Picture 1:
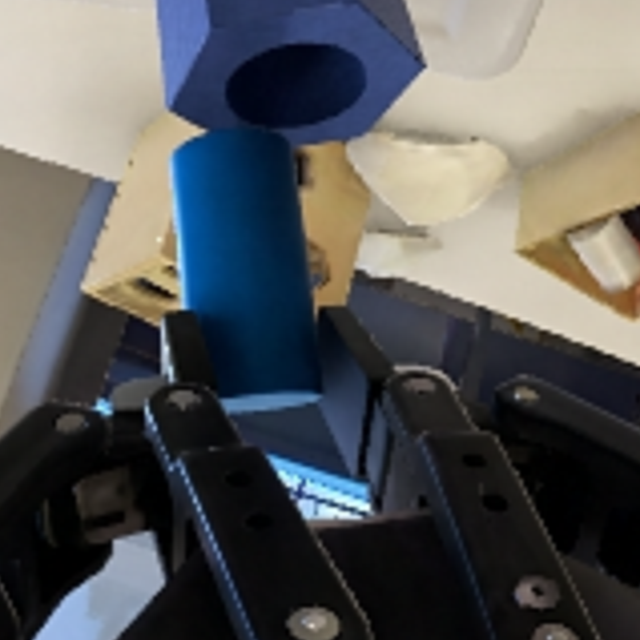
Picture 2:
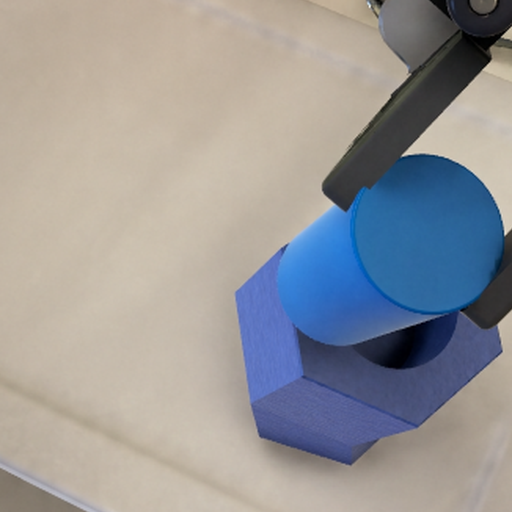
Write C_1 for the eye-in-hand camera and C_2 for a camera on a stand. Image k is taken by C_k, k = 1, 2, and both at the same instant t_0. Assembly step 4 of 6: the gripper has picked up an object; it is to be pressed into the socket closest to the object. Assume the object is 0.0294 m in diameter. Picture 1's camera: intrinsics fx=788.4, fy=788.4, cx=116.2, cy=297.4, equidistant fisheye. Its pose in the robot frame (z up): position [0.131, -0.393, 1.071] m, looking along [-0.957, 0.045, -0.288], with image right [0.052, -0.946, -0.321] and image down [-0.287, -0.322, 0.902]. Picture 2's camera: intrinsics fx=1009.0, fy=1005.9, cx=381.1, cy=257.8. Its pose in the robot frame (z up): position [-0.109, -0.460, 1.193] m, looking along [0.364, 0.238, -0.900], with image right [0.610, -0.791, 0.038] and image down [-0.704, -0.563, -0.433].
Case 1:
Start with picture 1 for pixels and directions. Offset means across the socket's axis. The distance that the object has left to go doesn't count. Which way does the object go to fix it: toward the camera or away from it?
Toward the camera, 7.0 mm.
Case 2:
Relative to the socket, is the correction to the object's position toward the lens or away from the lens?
Toward the lens
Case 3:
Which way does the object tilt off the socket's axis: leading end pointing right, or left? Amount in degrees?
right, 1 degree
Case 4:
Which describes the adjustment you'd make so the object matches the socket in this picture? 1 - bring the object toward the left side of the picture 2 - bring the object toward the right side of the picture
2
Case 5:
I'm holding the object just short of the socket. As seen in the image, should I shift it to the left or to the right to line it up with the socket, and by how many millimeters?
To the right, 17.8 mm
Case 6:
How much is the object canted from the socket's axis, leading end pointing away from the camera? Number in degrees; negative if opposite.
-6
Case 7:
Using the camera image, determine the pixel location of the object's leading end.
(231, 154)
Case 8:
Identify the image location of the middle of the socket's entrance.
(296, 88)
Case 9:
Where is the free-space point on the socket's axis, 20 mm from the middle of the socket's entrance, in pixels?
(310, 160)
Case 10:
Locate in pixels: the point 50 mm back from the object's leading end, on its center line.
(253, 363)
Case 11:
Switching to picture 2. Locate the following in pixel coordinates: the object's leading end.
(338, 282)
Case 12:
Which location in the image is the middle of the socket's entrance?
(396, 301)
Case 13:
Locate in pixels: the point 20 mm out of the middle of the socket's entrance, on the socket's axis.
(429, 281)
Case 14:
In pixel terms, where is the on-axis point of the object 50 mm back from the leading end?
(412, 242)
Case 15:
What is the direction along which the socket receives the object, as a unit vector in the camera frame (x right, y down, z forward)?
[-0.37, 0.26, 0.89]
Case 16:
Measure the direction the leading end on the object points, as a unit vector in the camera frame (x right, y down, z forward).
[-0.32, 0.17, 0.93]
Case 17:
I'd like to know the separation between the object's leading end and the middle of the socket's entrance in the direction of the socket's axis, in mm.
11.3 mm
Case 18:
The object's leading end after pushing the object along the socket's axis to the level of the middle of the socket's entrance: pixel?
(323, 294)
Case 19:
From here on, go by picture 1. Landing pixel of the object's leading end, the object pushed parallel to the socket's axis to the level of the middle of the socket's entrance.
(226, 115)
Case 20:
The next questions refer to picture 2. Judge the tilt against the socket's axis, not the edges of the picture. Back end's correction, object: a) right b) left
a
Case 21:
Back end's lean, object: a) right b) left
b
